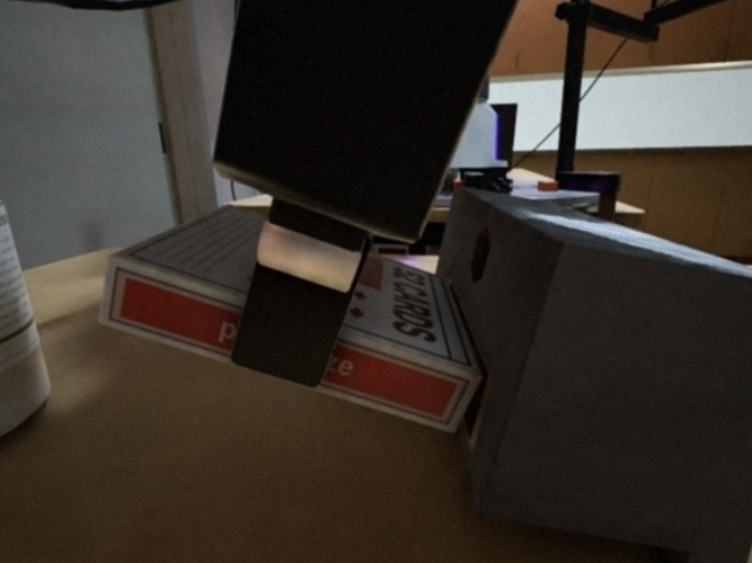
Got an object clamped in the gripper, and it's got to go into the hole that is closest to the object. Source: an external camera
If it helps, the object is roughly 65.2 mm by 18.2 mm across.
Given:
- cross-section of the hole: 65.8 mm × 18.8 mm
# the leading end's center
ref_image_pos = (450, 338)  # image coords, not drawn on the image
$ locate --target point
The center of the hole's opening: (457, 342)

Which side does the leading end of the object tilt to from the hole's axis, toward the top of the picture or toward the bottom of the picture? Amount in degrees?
down, 8°
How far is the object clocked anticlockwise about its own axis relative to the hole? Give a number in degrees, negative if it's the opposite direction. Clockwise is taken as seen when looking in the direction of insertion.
-3
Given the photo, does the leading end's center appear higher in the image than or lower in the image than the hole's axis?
higher
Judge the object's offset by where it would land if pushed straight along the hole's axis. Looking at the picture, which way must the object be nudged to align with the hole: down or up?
Down
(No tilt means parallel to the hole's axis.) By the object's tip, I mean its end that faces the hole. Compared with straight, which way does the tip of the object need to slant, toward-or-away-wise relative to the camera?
Toward the camera
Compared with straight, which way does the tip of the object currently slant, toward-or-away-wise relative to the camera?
Away from the camera
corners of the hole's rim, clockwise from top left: (450, 281), (488, 374), (469, 441), (440, 324)
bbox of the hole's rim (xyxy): [440, 281, 488, 441]
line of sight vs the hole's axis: 77°
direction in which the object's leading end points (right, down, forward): [0.94, 0.32, 0.07]
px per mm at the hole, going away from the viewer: 0.7
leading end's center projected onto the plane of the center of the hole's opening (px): (456, 339)
